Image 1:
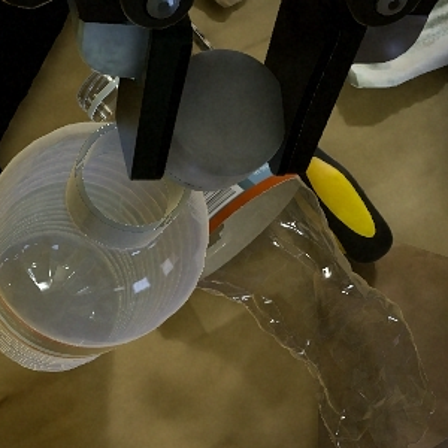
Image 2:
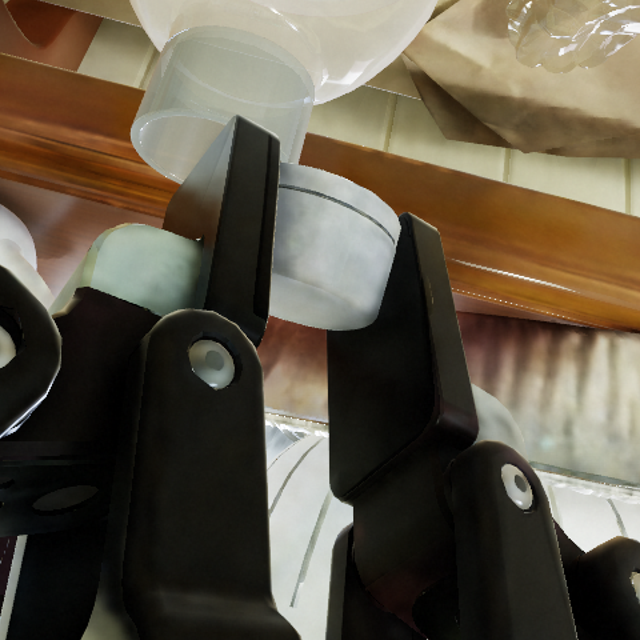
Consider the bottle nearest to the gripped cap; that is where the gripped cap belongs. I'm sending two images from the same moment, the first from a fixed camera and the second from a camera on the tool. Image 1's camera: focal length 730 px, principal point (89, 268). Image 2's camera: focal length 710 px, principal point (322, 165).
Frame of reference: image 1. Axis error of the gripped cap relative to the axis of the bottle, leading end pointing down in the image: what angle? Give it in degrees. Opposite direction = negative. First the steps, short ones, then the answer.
Leading end at (204, 132)
10 mm back along its center line: (218, 118)
If it were straight, that would be at (219, 114)
The difference has a component of 4.3 px down in the image
At about 4.64 px/mm, that's 4.3 / 4.64 = 0.9 mm
Its tail end leans asin(0.9 / 10) = 5° that way, so its leading end points up in the image
=> -5
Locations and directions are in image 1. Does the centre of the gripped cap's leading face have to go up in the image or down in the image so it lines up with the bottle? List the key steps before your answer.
Leading end at (204, 132), bottle at (135, 174)
Gap along the axis ≈ 3.5 mm
Pushed straight on, it lands at (199, 138)
Its miss has a component of 39.4 px up in the image
Scale that way ≈ 4.36 px/mm
Offset = 39.4 / 4.36 = 9.0 mm
=> Down
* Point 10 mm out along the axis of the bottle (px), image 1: (145, 158)
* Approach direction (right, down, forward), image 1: [-0.15, 0.19, 0.97]
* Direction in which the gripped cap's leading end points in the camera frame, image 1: [-0.12, 0.10, 0.99]
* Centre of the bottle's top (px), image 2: (211, 160)
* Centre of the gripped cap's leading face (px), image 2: (315, 205)
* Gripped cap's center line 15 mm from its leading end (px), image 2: (286, 298)
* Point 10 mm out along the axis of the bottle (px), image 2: (193, 217)
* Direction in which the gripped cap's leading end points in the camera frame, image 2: [0.27, -0.86, 0.44]
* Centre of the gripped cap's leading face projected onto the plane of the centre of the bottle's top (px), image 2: (320, 185)
